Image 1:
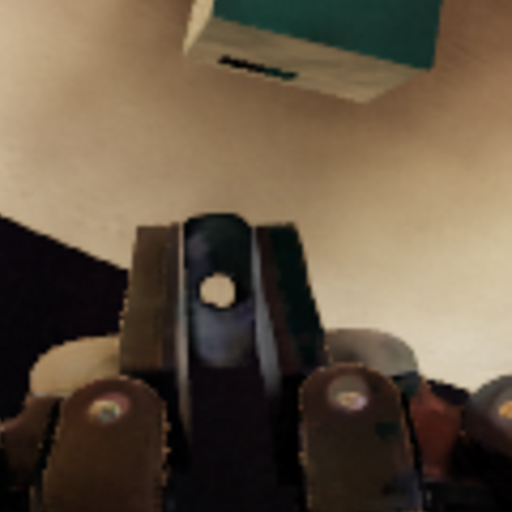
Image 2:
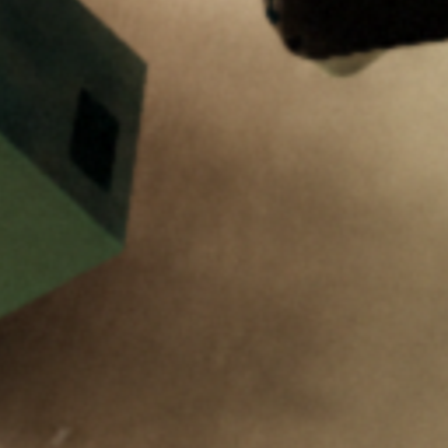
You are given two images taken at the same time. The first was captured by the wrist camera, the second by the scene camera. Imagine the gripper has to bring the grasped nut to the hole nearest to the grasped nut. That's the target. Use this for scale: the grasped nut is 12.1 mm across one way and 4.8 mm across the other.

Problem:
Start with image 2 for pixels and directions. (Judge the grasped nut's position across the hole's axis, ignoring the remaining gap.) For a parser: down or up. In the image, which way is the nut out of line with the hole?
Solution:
down
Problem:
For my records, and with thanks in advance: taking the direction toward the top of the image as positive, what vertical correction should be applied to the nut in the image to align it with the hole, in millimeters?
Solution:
+3.2 mm
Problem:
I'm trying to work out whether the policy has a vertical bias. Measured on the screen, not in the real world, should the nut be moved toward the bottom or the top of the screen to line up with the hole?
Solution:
Top
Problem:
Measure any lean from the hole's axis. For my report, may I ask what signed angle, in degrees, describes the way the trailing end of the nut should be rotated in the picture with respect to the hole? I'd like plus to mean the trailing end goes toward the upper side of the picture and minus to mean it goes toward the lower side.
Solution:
-8°
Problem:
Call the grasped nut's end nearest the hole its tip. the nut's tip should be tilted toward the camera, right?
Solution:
no
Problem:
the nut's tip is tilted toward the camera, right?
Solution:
yes
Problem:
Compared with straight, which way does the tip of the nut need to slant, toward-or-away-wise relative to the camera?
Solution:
Away from the camera
